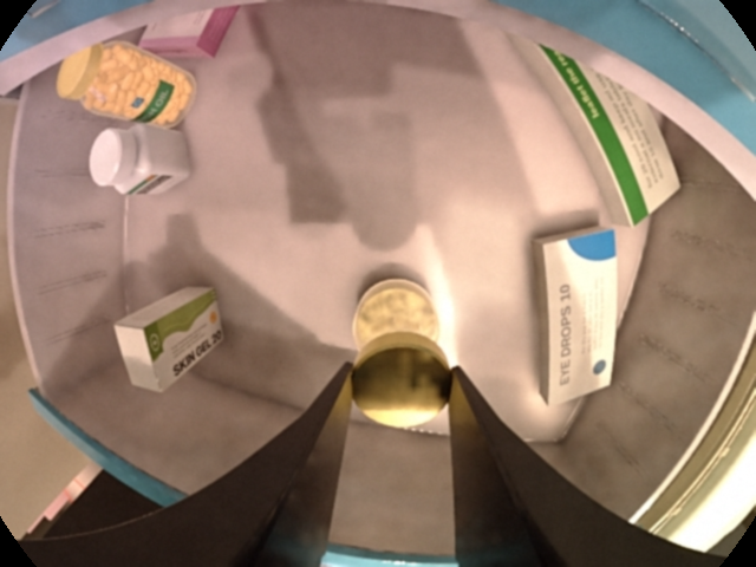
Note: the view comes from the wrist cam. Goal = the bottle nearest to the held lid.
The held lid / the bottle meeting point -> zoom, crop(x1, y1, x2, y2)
crop(320, 270, 490, 440)
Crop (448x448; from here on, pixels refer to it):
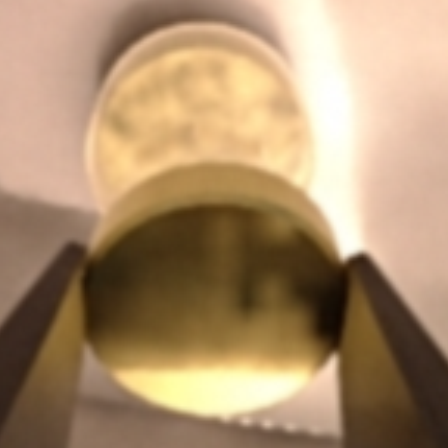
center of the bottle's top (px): (201, 216)
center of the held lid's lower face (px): (214, 276)
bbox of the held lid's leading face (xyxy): [87, 161, 340, 373]
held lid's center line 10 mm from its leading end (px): (214, 317)
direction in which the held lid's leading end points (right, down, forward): [0.07, -0.28, 0.96]
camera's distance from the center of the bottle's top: 14.5 cm
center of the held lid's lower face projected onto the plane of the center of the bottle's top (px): (212, 191)
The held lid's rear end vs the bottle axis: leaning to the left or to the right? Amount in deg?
0.5 degrees left
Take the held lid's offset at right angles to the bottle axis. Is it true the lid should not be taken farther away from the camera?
No
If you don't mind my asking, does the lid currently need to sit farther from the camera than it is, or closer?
farther
